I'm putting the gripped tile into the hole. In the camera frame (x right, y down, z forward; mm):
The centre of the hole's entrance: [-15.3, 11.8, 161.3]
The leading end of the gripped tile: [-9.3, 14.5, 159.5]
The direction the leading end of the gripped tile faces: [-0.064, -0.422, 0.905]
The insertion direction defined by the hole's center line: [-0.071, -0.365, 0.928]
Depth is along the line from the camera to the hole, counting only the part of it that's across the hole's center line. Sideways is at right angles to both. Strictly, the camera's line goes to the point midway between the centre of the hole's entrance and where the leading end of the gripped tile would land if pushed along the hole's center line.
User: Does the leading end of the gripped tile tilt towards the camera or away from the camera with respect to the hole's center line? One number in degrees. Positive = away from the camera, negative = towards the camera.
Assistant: -3.6
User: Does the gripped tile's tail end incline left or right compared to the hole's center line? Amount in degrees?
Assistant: 0.3 deg left
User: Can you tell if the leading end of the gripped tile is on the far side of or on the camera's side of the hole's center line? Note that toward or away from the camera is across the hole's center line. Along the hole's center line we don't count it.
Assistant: Far side
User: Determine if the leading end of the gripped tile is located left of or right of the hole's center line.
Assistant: Right
